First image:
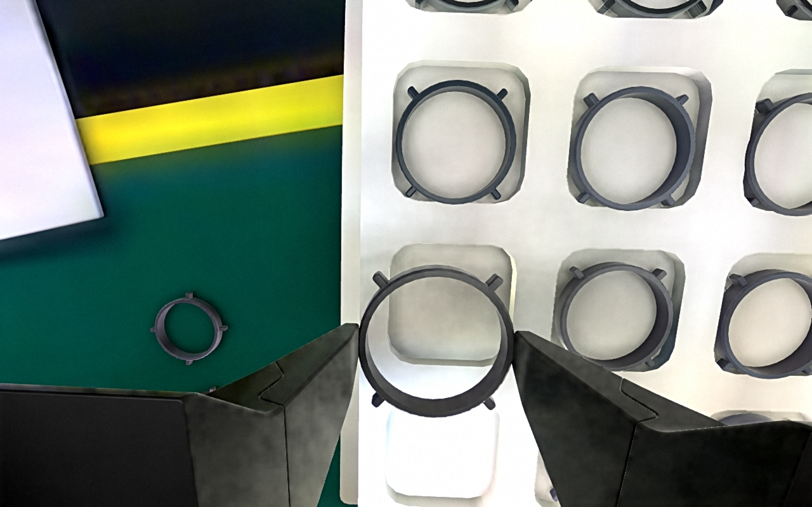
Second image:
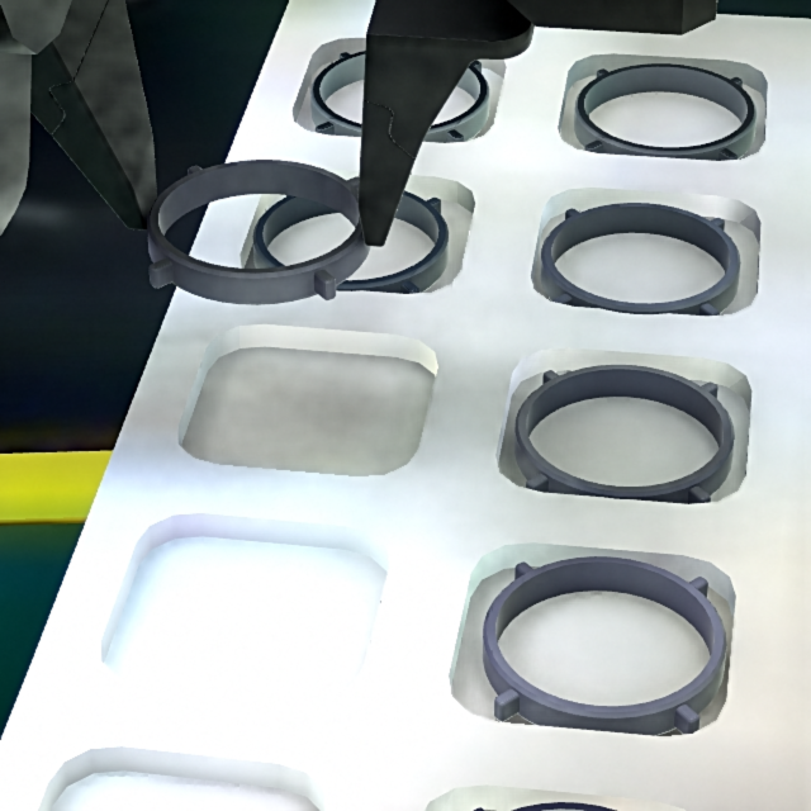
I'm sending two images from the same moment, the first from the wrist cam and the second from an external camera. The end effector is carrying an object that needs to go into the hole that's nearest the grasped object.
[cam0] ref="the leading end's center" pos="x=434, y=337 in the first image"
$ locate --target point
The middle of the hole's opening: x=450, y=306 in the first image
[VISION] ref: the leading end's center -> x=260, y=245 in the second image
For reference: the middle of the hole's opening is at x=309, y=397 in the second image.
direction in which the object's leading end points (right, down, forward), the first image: [0.00, -0.14, 0.99]
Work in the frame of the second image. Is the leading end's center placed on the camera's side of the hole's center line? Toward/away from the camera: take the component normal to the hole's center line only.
no
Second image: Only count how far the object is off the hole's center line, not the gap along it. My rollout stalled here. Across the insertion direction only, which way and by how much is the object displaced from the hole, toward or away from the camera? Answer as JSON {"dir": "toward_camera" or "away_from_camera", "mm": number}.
{"dir": "away_from_camera", "mm": 2.9}
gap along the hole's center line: 0.0375 m
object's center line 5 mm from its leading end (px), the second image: x=259, y=224
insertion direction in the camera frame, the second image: [0.01, 0.81, 0.59]
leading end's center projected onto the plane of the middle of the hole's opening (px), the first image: x=428, y=302
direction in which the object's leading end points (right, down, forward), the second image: [0.00, 0.81, 0.58]
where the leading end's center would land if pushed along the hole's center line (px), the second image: x=267, y=391
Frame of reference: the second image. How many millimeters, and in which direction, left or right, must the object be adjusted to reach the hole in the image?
9.1 mm, right
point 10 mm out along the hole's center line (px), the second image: x=308, y=359
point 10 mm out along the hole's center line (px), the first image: x=453, y=313
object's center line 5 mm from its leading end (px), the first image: x=435, y=343
